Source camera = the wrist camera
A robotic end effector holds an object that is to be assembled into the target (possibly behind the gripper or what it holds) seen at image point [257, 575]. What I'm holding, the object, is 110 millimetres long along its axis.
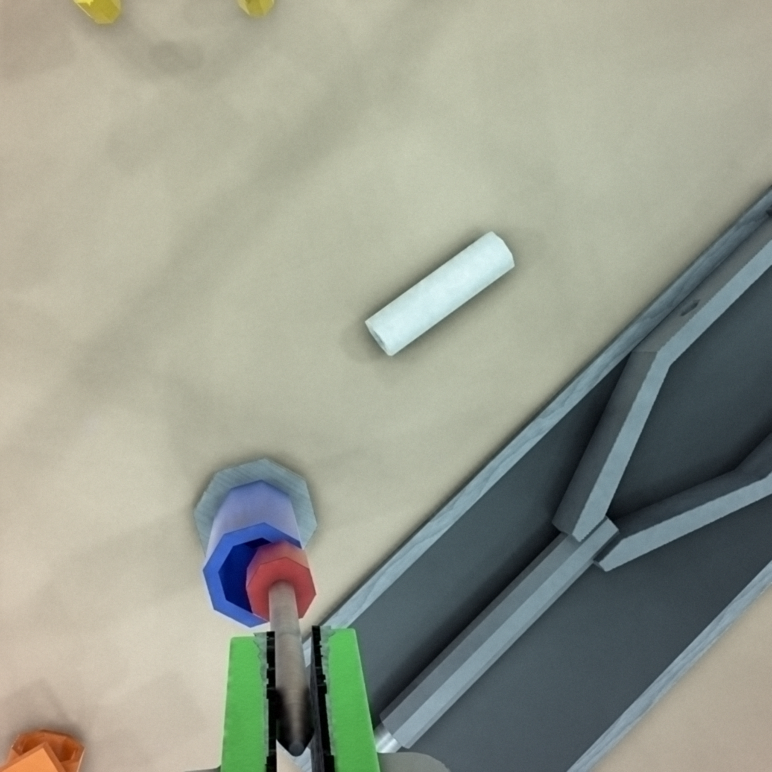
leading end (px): [279, 571]
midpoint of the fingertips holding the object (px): [292, 689]
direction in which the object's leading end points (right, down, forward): [-0.16, -0.04, 0.99]
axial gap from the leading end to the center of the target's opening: 0 mm
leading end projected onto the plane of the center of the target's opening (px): [279, 571]
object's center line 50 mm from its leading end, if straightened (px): [286, 629]
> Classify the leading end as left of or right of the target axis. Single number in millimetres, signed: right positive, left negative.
+7
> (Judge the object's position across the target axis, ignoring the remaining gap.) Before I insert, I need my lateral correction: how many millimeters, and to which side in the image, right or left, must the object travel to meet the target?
7 mm, left
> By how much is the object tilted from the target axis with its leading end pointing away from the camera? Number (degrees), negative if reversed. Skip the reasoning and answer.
+1
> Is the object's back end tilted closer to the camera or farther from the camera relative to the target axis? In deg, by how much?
closer, 1 degree
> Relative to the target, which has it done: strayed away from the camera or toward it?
toward
